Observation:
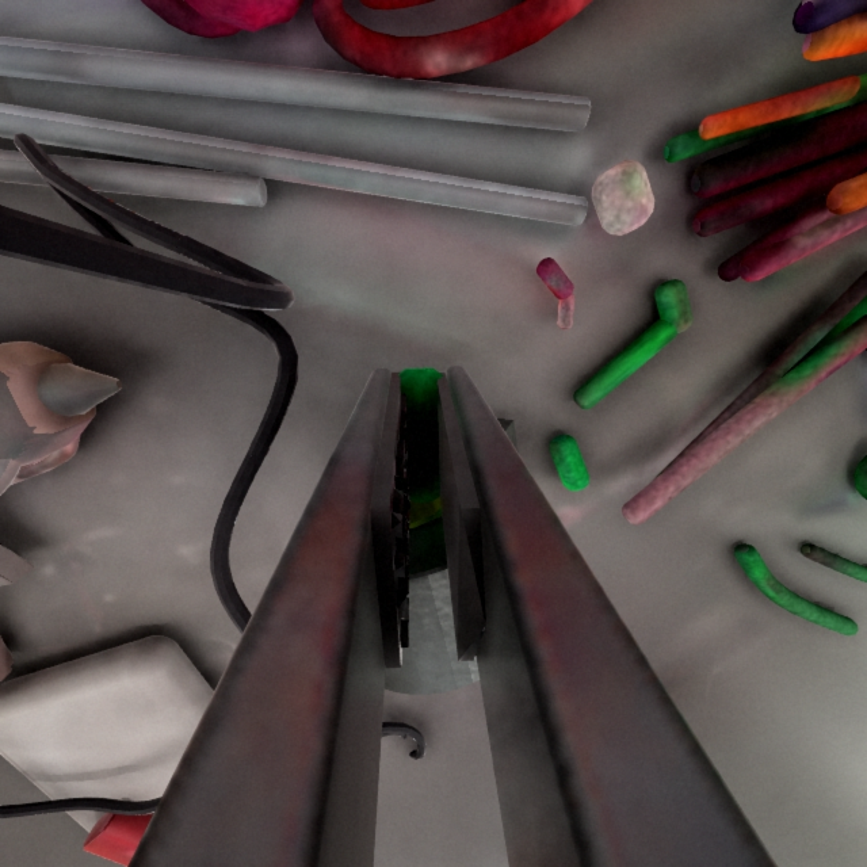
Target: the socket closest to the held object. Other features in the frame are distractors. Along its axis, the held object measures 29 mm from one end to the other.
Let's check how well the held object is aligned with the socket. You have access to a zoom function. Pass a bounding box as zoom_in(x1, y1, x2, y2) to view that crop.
zoom_in(260, 330, 560, 630)
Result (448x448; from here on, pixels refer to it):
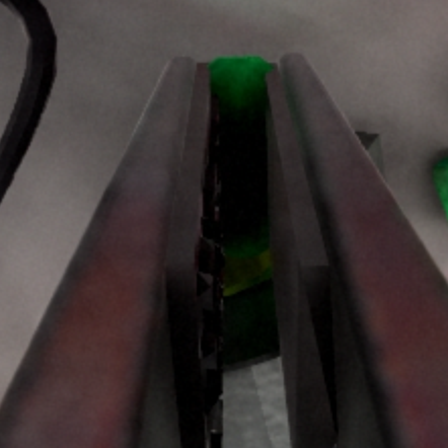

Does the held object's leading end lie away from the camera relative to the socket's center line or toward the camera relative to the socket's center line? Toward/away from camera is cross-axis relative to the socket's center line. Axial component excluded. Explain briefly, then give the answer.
Leading end at (244, 249), socket at (226, 258)
Gap along the axis ≈ 2.7 mm
Pushed straight in, it lands at (248, 265)
Its miss has a component of 11.9 px toward the camera
Scale that way ≈ 3.28 px/mm
Offset = 11.9 / 3.28 = 3.6 mm
=> Toward

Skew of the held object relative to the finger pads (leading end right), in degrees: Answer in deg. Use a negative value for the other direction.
0

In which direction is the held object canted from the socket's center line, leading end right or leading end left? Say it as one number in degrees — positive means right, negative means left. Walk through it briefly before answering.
Leading end at (244, 249)
20 mm back along its center line: (240, 117)
If it were straight, that would be at (213, 125)
The difference has a component of 28.2 px right
At about 7.12 px/mm, that's 28.2 / 7.12 = 4.0 mm
Its rear end leans asin(4.0 / 20) = 12° that way, so its leading end points left
=> -12

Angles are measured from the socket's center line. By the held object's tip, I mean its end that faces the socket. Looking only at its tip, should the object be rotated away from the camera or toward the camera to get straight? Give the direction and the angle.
Away from the camera, 7°

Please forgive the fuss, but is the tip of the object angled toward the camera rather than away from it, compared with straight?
Yes

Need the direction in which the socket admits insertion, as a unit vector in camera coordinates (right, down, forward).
[0.20, 0.91, 0.35]

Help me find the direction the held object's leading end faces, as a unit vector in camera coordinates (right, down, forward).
[0.03, 0.98, 0.21]

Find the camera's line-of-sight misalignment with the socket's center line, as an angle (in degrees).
61°

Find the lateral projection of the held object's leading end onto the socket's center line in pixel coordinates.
(222, 243)
